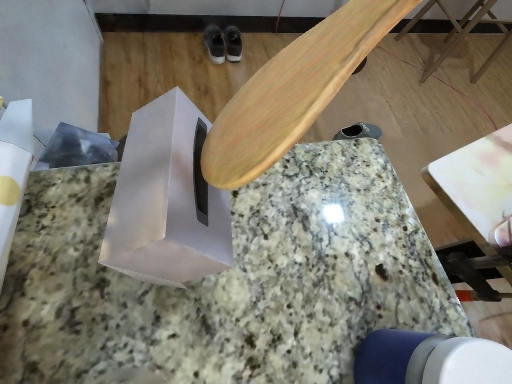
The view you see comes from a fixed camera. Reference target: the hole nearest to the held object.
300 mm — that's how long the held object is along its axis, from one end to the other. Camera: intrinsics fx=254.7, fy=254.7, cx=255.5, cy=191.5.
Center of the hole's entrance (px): (200, 163)
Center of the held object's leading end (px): (203, 164)
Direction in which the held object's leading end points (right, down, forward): [-0.72, 0.46, 0.53]
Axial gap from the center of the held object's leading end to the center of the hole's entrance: 2.1 mm
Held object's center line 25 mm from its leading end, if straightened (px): (240, 147)
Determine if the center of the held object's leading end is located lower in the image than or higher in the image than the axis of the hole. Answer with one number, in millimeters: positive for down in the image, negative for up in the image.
+1.0
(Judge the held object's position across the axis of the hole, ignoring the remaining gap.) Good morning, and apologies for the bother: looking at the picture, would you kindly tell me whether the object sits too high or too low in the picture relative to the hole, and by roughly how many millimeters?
Too low, by 1.0 mm
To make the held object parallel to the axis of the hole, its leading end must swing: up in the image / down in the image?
Up
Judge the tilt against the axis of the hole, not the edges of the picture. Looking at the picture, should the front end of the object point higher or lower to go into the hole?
higher
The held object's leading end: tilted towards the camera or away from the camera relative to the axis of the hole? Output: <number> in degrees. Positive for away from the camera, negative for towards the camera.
+10.9
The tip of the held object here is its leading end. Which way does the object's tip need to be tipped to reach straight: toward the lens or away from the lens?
Toward the lens, by 10.9°.
